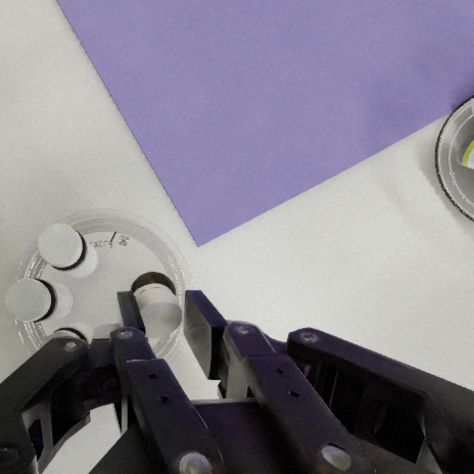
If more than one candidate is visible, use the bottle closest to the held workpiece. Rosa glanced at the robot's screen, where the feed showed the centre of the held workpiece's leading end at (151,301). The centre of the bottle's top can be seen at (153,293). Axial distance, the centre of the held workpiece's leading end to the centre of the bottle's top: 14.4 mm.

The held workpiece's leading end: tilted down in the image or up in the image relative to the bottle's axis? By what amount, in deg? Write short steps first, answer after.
Leading end at (151,301)
10 mm back along its center line: (156,315)
If it were straight, that would be at (151,301)
The difference has a component of 14.3 px down in the image
At about 2.3 px/mm, that's 14.3 / 2.3 = 6.2 mm
Its tail end leans asin(6.2 / 10) = 38° that way, so its leading end points up in the image
=> Up, 38°
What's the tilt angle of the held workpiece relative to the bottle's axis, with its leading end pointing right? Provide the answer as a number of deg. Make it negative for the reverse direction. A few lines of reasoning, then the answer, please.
Leading end at (151,301)
10 mm back along its center line: (156,315)
If it were straight, that would be at (151,301)
The difference has a component of 4.9 px right
At about 2.32 px/mm, that's 4.9 / 2.32 = 2.1 mm
Its tail end leans asin(2.1 / 10) = 12° that way, so its leading end points left
=> -12
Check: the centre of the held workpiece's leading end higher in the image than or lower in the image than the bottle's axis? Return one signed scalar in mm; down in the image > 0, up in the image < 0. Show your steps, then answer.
Leading end at (151,301), bottle at (153,293)
Gap along the axis ≈ 14.4 mm
Pushed straight on, it lands at (150,301)
Its miss has a component of 7.6 px down in the image
Scale that way ≈ 2.01 px/mm
Offset = 7.6 / 2.01 = 3.8 mm
=> 3.8
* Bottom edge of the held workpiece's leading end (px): (147,318)
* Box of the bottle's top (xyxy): [135, 275, 172, 312]
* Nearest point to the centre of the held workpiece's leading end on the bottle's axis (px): (154,293)
